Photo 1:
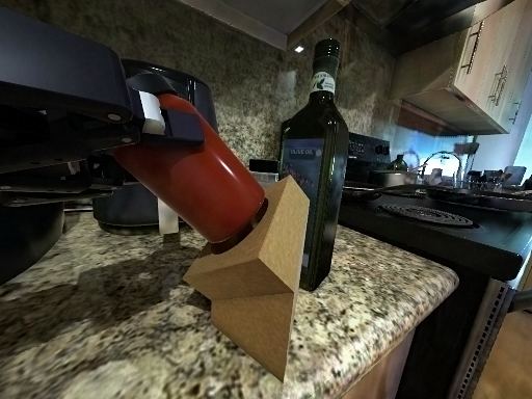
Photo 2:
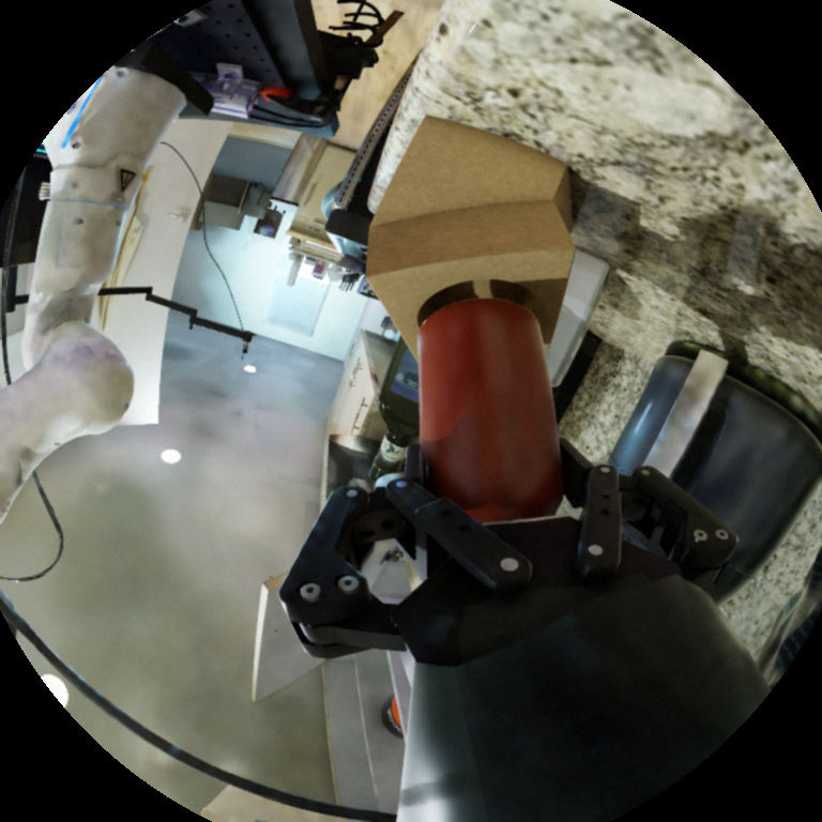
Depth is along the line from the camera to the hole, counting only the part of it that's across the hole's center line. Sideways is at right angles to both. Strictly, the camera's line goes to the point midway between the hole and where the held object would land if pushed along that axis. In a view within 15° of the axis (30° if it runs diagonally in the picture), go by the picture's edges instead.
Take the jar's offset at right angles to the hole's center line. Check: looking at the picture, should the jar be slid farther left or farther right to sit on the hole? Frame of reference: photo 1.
Farther left
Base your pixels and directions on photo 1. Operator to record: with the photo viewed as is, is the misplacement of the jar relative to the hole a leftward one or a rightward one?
Rightward
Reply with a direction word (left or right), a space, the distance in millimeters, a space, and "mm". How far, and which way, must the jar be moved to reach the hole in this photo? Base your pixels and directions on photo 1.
left 4.4 mm
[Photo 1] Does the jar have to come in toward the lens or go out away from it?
in
